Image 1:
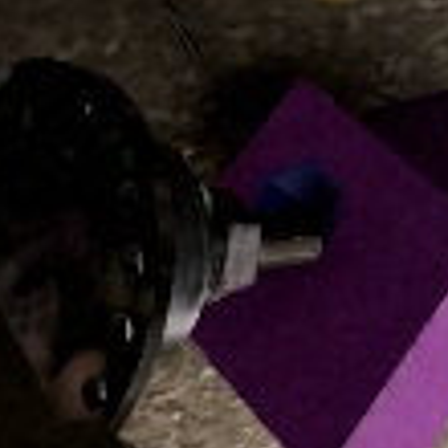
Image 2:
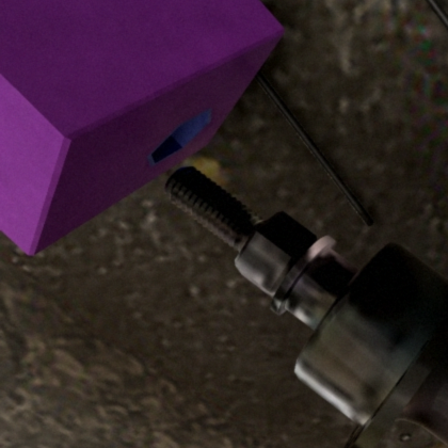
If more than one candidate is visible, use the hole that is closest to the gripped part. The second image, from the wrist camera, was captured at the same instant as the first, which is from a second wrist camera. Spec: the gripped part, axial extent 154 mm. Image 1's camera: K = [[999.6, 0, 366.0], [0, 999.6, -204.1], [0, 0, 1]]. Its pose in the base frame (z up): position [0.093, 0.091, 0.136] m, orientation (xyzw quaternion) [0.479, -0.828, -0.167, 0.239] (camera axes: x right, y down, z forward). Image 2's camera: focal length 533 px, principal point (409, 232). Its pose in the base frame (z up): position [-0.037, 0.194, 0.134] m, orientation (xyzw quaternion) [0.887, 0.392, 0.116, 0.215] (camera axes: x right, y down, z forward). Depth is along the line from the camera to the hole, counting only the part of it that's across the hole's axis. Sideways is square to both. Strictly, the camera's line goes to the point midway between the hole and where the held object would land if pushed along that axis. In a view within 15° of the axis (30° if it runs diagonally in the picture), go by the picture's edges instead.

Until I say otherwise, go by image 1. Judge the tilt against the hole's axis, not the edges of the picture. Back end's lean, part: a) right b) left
b

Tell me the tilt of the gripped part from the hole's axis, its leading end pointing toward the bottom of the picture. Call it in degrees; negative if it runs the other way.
-15

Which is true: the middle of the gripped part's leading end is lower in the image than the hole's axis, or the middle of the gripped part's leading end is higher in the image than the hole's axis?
Lower

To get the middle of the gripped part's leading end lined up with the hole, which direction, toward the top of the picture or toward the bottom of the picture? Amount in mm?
Up, 6.4 mm

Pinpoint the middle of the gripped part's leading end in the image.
(305, 237)

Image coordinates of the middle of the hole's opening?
(295, 209)

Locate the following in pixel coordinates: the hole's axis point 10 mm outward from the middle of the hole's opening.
(268, 191)

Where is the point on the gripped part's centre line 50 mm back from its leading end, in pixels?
(48, 258)

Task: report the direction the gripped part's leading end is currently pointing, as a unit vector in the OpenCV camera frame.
[0.53, 0.30, 0.79]

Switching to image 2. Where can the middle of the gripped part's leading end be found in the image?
(177, 180)

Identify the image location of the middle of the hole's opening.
(180, 137)

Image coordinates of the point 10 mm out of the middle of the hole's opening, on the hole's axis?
(218, 176)

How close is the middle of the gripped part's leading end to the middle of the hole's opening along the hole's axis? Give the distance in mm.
6.6 mm

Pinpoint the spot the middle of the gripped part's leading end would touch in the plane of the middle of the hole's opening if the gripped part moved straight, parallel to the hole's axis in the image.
(150, 153)

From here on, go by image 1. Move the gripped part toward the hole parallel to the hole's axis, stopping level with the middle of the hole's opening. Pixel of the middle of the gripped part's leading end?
(323, 248)

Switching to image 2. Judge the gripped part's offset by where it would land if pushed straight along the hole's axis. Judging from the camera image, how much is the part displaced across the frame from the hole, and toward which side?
5.9 mm toward the left
